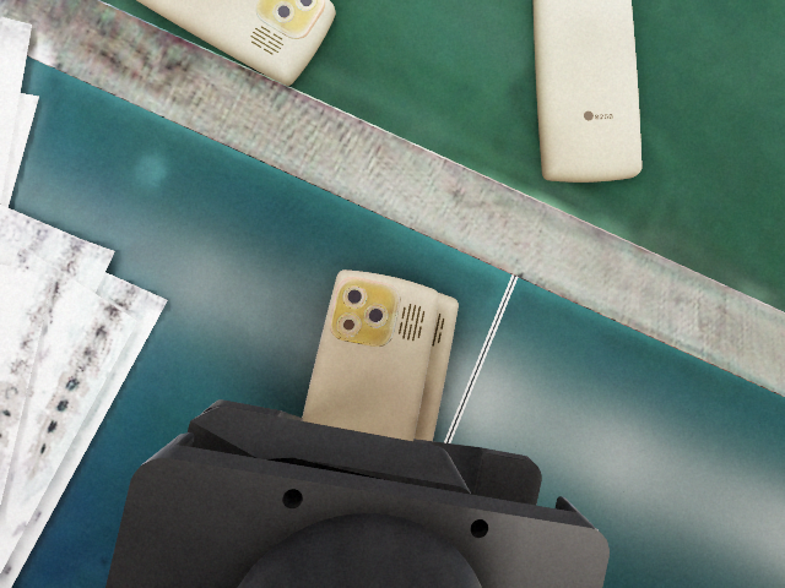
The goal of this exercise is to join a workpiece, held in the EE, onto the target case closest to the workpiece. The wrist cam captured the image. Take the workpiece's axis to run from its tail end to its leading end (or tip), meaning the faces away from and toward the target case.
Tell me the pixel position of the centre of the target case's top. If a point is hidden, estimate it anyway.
[384, 415]

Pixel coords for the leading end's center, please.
[361, 412]

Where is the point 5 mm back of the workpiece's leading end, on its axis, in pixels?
[362, 415]

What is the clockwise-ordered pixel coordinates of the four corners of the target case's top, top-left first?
[364, 282], [453, 300], [405, 550], [313, 534]

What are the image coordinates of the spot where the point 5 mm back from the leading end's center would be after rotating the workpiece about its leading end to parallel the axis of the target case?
[361, 415]

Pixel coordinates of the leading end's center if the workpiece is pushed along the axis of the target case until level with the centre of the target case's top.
[362, 409]

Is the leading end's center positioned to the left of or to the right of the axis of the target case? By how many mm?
11.4 mm left

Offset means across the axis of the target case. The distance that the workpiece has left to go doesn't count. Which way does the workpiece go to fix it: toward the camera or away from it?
Away from the camera, 2.2 mm.

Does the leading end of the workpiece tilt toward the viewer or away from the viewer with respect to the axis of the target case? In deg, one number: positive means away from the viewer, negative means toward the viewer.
0

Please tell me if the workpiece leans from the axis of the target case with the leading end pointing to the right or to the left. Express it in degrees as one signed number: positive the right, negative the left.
-4

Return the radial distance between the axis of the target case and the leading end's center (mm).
11.6
